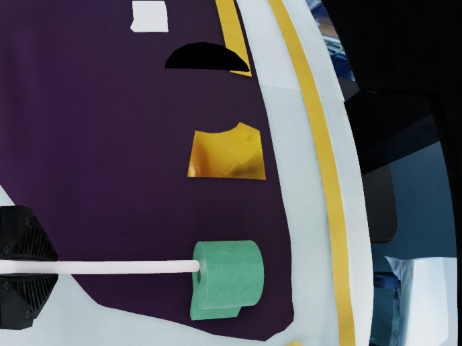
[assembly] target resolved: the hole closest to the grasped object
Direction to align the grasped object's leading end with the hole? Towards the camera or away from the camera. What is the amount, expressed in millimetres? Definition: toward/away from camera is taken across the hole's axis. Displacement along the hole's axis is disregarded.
Can't tell exactly from this view: probably between 0 mm and 14 mm away. I'd look again from closer, or from another side.
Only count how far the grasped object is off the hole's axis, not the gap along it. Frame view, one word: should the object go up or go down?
down
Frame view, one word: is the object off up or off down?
up
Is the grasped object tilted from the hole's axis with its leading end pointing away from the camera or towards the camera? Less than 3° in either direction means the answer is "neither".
away
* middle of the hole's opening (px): (198, 275)
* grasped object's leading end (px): (197, 265)
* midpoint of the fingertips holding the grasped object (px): (39, 267)
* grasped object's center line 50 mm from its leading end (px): (129, 267)
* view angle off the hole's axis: 78°
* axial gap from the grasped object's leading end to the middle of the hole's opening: 1 mm
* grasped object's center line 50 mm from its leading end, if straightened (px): (129, 267)
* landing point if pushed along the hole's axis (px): (199, 265)
